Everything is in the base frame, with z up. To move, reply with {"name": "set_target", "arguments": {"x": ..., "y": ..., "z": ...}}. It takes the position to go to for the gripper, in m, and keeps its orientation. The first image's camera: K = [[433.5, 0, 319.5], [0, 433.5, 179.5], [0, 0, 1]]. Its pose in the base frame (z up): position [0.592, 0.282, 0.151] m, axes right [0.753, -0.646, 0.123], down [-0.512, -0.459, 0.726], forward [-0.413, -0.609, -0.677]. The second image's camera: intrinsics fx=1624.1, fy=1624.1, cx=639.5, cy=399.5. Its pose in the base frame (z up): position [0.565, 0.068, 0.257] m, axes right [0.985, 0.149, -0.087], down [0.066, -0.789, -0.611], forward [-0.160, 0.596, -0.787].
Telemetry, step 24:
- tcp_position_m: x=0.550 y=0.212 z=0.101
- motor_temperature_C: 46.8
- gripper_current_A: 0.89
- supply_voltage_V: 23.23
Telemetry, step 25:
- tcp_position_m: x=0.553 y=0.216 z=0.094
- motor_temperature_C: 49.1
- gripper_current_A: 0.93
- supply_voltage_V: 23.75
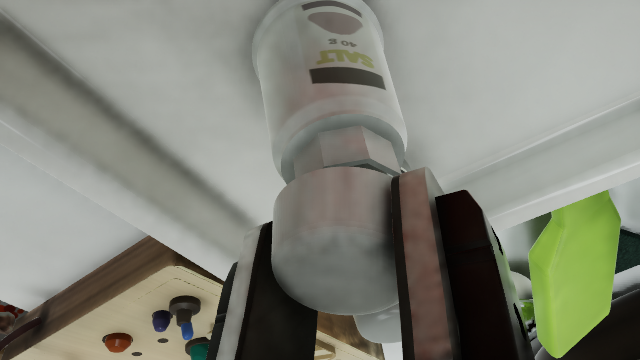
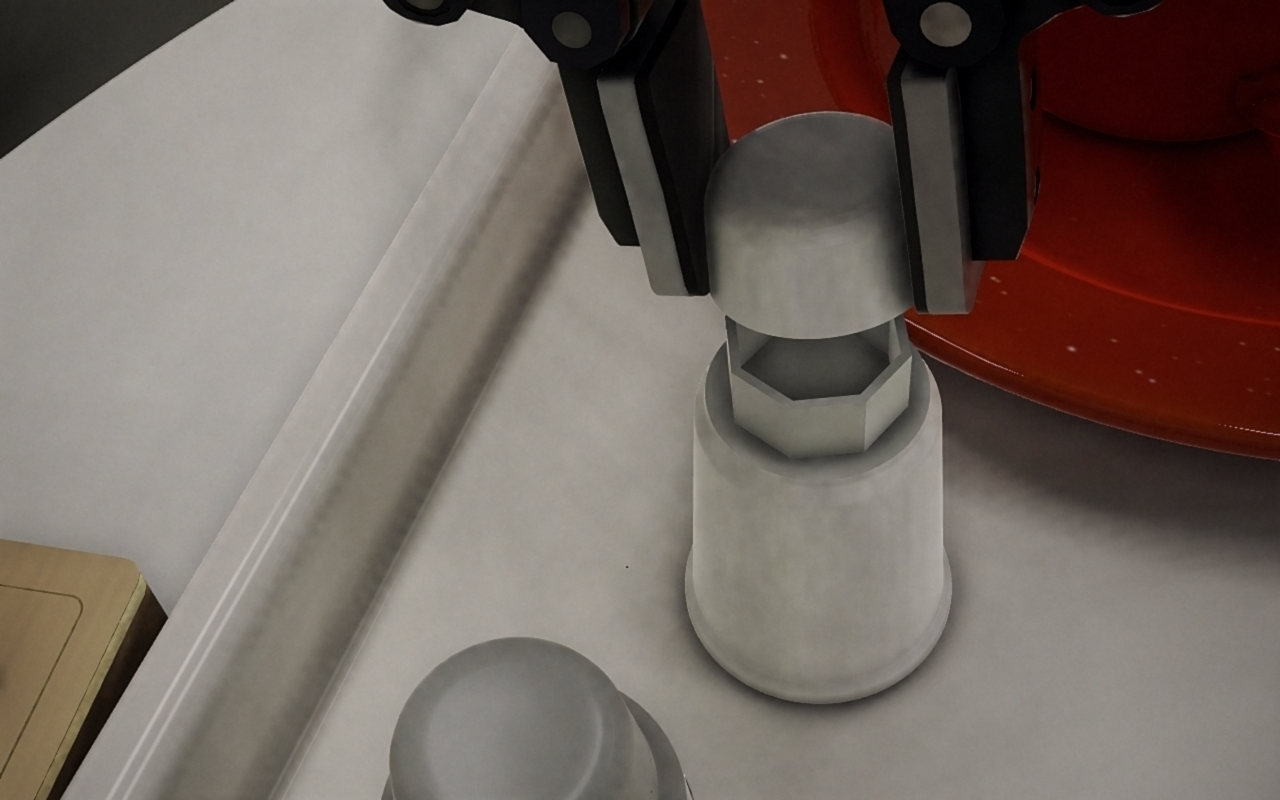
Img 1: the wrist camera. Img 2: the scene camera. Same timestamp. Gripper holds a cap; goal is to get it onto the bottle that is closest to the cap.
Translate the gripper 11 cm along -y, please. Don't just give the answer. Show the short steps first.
Now at x=0.553 y=0.216 z=0.094
Move by x=0.000 y=-0.110 z=0.000
x: 0.553 + 0.000 = 0.553
y: 0.216 - 0.110 = 0.106
z: 0.094 + 0.000 = 0.094
Answer: {"name": "set_target", "arguments": {"x": 0.553, "y": 0.106, "z": 0.094}}
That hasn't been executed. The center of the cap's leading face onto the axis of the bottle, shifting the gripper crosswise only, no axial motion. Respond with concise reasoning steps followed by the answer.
Now at x=0.553 y=0.216 z=0.094
Move by x=-0.001 y=-0.005 z=0.000
x: 0.553 - 0.001 = 0.552
y: 0.216 - 0.005 = 0.211
z: 0.094 + 0.000 = 0.094
Answer: {"name": "set_target", "arguments": {"x": 0.552, "y": 0.211, "z": 0.094}}
